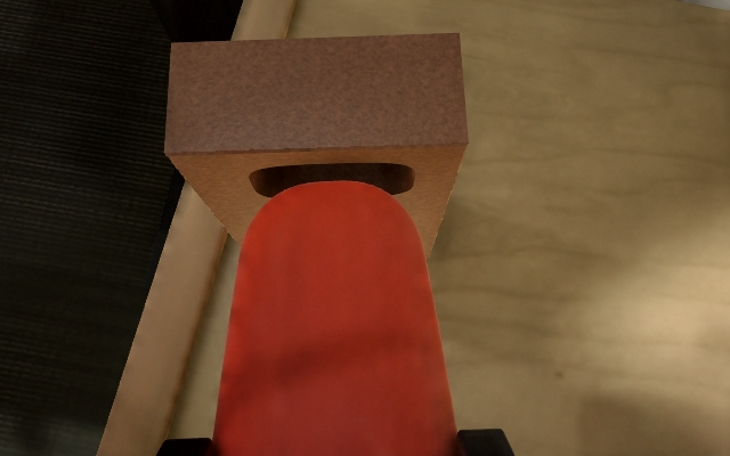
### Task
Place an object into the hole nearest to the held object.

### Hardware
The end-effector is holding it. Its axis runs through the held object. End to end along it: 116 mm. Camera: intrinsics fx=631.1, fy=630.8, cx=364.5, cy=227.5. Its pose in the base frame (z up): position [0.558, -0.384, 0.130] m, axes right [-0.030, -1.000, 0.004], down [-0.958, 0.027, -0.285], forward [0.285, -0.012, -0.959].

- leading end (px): [332, 195]
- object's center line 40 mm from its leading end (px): [335, 396]
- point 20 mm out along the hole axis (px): [334, 272]
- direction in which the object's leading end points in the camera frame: [-0.04, -0.87, 0.49]
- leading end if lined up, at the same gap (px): [333, 210]
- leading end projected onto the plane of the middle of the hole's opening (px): [331, 165]
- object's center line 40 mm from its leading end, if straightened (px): [335, 402]
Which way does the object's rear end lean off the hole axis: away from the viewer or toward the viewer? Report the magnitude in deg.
toward, 13 degrees
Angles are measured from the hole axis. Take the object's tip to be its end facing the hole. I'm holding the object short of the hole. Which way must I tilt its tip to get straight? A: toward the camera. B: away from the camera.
A
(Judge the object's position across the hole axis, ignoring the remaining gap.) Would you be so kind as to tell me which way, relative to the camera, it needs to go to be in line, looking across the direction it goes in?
Away from the camera
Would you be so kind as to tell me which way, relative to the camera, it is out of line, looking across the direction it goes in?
Toward the camera
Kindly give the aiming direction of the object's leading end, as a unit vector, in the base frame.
[0.98, 0.01, -0.22]
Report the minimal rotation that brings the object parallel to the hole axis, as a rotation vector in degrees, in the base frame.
[0, -13, -1]
